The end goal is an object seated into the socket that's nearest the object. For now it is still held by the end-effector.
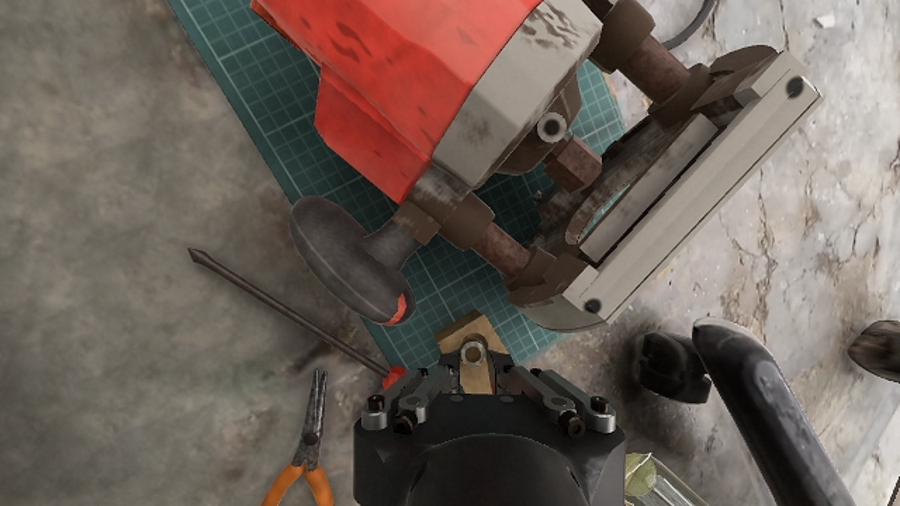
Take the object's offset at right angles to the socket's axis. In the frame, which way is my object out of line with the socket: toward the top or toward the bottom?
bottom
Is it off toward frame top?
No
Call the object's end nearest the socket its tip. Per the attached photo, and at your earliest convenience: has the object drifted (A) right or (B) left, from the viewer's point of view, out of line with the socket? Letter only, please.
B
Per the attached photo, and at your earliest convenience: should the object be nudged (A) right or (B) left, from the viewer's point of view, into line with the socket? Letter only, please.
A
